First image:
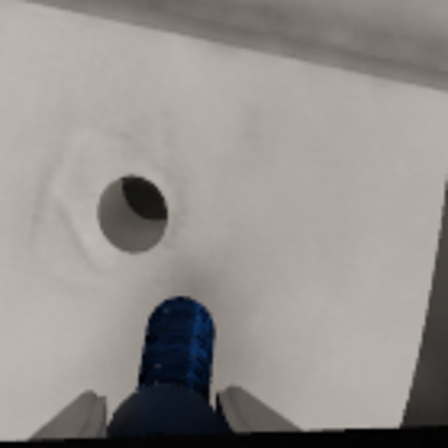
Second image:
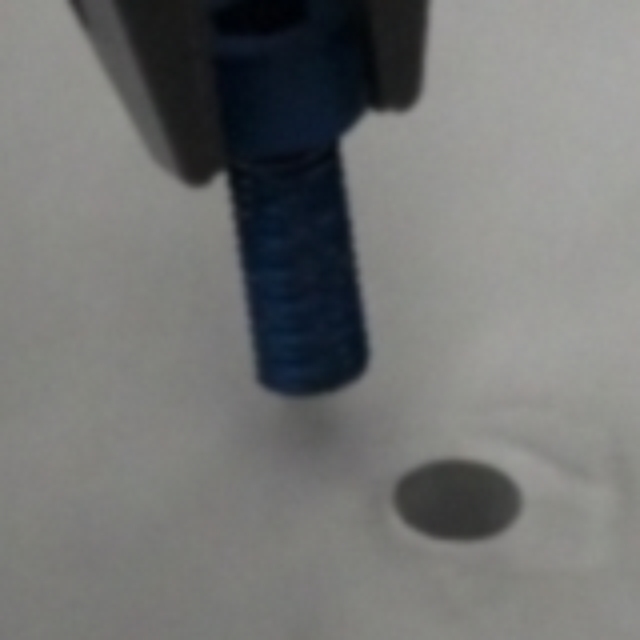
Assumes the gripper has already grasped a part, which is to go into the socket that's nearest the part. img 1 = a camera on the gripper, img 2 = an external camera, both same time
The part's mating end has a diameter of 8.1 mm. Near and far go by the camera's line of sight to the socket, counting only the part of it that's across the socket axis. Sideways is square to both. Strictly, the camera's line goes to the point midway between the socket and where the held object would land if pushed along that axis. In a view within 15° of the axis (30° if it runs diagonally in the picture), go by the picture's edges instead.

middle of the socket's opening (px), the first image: (132, 214)
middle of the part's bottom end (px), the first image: (181, 327)
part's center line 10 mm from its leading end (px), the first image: (174, 380)
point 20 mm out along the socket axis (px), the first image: (93, 266)
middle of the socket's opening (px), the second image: (457, 499)
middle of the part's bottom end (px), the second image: (314, 371)
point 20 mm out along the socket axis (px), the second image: (472, 271)
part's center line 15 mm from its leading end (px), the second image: (287, 184)
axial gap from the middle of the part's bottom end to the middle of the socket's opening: 4.6 mm
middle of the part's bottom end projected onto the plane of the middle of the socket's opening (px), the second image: (312, 423)
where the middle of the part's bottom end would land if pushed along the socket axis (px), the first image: (188, 313)
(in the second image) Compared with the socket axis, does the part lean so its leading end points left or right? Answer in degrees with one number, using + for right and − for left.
10
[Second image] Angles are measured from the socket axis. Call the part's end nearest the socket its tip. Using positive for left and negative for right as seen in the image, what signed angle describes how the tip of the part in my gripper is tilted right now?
-10°
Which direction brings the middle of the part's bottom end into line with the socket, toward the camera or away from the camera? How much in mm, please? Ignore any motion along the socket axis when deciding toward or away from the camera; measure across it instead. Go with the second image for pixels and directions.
7.7 mm toward
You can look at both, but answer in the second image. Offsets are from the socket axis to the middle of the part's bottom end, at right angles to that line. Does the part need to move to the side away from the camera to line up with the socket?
No
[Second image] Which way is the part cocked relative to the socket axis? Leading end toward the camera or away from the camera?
toward
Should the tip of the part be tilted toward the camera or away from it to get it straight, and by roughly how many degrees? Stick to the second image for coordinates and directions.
Away from the camera, 9°
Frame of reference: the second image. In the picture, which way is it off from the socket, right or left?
left
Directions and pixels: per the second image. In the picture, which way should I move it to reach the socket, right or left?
right
